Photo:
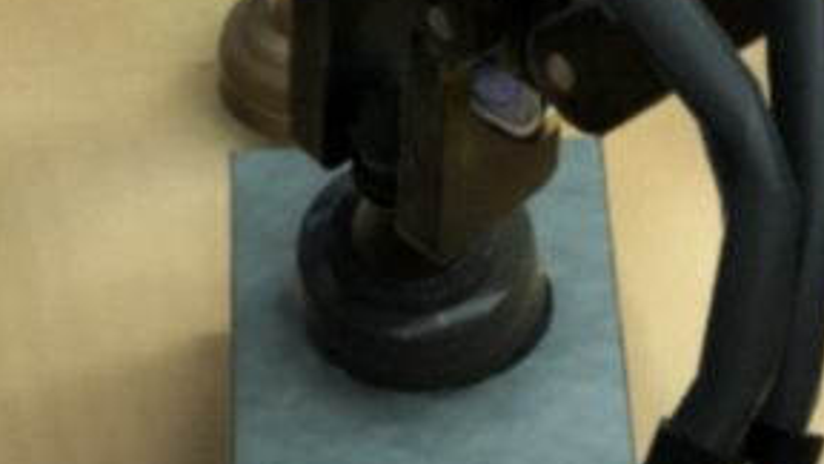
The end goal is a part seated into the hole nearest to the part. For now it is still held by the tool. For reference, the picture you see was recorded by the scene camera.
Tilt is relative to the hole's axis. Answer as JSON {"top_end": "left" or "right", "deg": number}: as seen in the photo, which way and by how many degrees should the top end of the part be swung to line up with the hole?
{"top_end": "right", "deg": 3.4}

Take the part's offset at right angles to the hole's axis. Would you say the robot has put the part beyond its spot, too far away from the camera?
No

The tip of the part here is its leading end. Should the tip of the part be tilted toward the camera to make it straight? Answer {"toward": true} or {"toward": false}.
{"toward": true}

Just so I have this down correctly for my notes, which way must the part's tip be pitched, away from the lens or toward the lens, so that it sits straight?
Toward
